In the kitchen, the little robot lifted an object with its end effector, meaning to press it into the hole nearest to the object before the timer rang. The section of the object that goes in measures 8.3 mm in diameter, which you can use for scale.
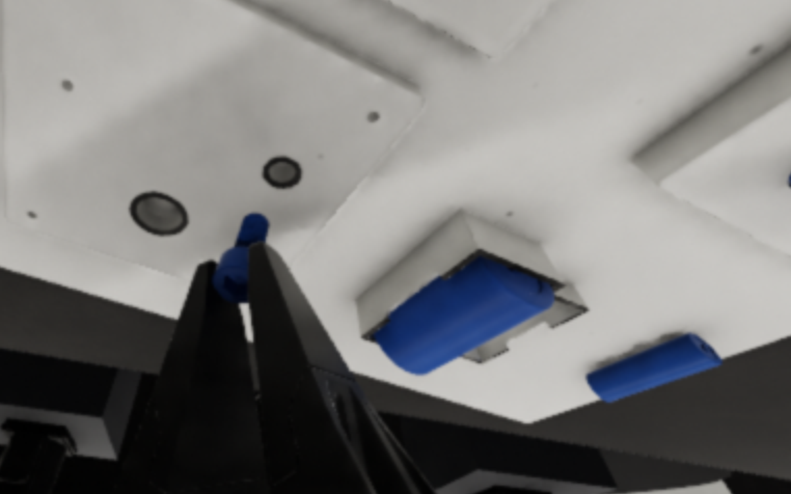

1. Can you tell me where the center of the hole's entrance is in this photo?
(282, 173)
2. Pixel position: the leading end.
(256, 223)
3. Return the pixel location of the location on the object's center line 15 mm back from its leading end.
(247, 252)
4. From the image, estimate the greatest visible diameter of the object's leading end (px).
27 px
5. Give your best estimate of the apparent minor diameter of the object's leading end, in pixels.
22 px
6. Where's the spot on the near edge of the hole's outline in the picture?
(283, 162)
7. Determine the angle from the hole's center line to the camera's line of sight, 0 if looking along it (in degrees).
37 degrees
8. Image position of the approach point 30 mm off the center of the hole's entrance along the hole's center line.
(280, 240)
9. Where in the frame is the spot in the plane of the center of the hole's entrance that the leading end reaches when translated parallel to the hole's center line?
(259, 189)
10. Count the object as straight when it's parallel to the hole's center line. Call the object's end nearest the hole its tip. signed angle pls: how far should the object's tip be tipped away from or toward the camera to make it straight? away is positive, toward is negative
-10°
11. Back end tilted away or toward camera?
toward
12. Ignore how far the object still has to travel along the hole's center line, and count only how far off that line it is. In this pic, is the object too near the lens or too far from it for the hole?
Too far
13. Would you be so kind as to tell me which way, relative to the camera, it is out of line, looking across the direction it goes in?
Away from the camera
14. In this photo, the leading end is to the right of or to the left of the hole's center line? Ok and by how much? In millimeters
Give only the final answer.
left, 7 mm
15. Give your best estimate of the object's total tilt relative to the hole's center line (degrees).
12 degrees
